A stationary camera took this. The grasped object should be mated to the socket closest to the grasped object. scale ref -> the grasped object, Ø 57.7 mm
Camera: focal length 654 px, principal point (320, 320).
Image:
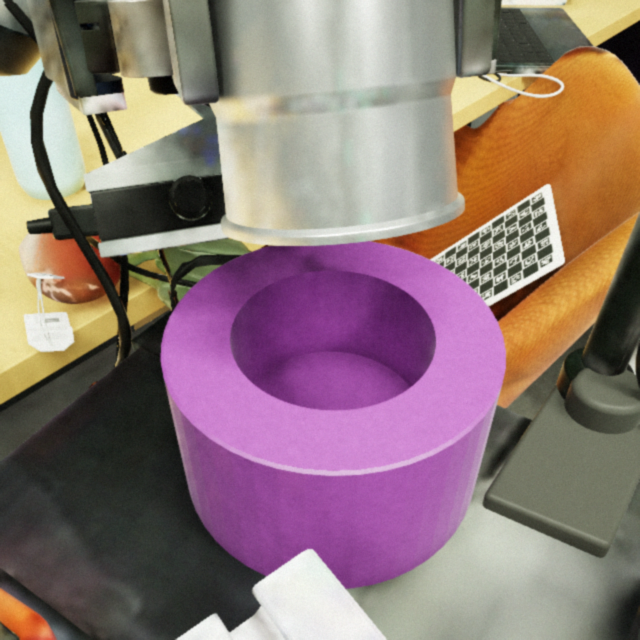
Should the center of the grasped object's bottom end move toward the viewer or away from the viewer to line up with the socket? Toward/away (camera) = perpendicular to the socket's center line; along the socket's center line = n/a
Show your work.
Leading end at (341, 214), socket at (332, 332)
Gap along the axis ≈ 41.6 mm
Pushed straight in, it lands at (338, 341)
Its miss has a component of 8.8 px toward the viewer
Scale that way ≈ 2.39 px/mm
Offset = 8.8 / 2.39 = 3.7 mm
Answer: away
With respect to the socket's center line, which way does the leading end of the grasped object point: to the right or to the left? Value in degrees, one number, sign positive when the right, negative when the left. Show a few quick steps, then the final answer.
Leading end at (341, 214)
30 mm back along its center line: (330, 82)
If it were straight, that would be at (345, 91)
The difference has a component of 15.1 px to the left
At about 4.61 px/mm, that's 15.1 / 4.61 = 3.3 mm
Its tail end leans asin(3.3 / 30) = 6° that way, so its leading end points to the right
Answer: 6
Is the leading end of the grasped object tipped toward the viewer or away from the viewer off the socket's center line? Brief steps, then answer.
If it were straight, the grasped object would be seen about 58° from end-on
It's seen about 78° from end-on
Its tail end leans 78 - 58 = 20° away from the viewer, so its leading end points toward the viewer
Answer: toward
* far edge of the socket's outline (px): (334, 270)
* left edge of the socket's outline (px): (230, 329)
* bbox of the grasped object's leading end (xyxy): [221, 191, 464, 245]
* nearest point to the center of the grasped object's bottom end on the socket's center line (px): (335, 206)
